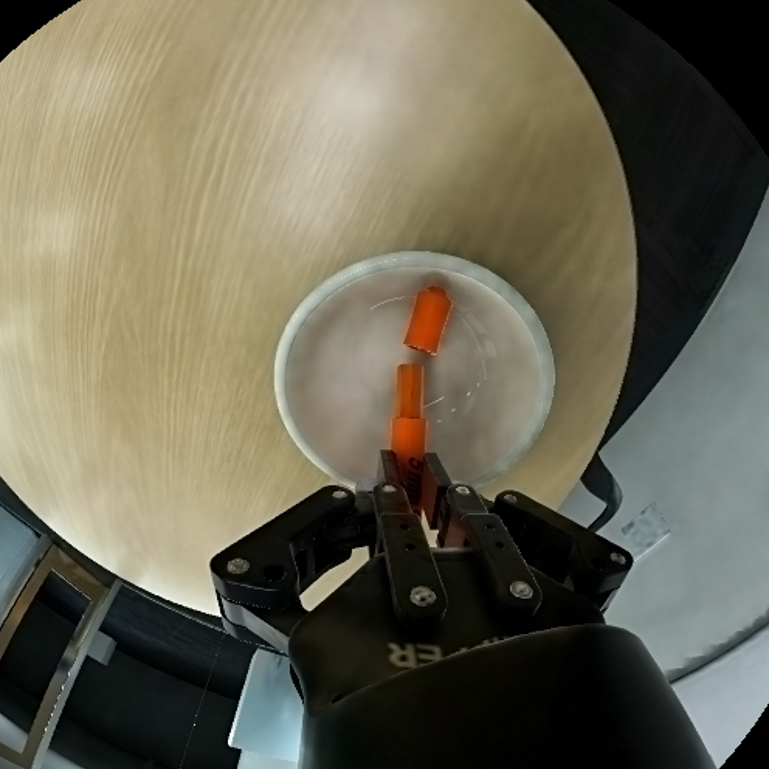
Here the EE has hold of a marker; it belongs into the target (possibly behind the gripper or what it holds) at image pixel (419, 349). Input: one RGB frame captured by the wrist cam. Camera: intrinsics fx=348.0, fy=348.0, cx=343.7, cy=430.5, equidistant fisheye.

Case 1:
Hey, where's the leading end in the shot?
(410, 366)
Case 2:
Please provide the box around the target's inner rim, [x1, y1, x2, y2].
[405, 344, 434, 354]
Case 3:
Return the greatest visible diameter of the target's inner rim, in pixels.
30
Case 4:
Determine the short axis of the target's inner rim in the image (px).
3
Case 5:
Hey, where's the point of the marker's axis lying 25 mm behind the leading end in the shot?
(409, 415)
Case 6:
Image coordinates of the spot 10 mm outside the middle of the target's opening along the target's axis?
(413, 368)
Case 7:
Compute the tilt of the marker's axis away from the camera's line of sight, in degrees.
75
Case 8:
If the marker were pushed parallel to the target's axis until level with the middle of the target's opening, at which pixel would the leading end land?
(416, 349)
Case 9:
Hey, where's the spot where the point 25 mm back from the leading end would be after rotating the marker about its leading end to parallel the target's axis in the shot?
(396, 413)
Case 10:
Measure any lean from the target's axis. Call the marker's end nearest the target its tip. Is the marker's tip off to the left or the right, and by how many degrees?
The left, 15°
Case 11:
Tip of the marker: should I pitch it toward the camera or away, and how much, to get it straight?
Toward, 13°
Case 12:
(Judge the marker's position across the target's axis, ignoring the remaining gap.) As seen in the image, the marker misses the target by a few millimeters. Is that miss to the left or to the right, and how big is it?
To the left, 2 mm
